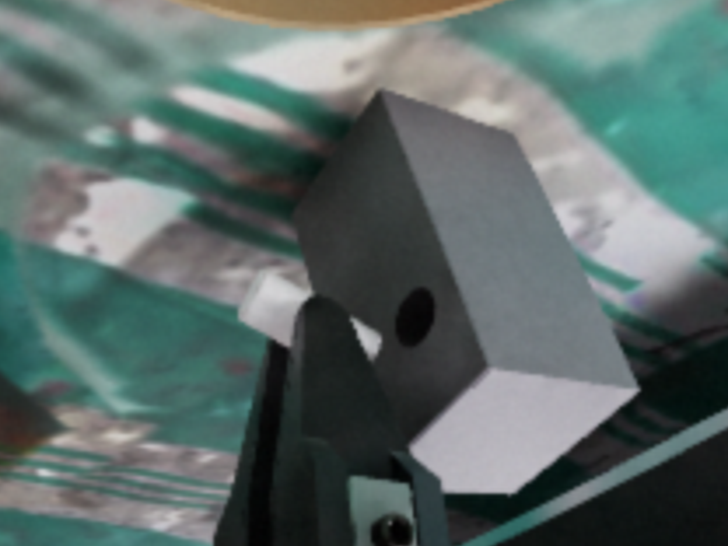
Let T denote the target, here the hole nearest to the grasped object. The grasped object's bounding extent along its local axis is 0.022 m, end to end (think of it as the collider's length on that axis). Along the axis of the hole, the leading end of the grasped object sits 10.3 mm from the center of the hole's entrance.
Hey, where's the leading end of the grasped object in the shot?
(366, 358)

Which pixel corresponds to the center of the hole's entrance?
(414, 317)

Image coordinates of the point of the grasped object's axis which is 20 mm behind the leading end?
(259, 302)

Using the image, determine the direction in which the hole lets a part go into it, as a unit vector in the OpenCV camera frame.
[0.84, 0.12, 0.53]

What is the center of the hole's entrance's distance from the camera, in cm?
15.9 cm

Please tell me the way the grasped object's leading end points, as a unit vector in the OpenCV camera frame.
[0.86, 0.44, 0.25]

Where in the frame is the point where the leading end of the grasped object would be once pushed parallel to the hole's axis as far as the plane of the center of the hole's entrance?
(416, 365)

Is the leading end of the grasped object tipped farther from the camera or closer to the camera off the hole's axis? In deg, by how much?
Closer, 17 deg

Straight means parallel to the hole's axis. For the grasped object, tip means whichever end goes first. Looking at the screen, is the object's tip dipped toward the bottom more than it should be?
Yes

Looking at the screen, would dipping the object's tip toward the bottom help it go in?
No

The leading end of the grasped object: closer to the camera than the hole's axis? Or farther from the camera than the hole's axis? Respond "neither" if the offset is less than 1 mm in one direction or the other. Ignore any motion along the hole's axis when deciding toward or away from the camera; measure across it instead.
Closer

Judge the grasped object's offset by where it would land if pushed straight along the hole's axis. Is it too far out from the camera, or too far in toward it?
Too far in toward the camera, 2.6 mm.
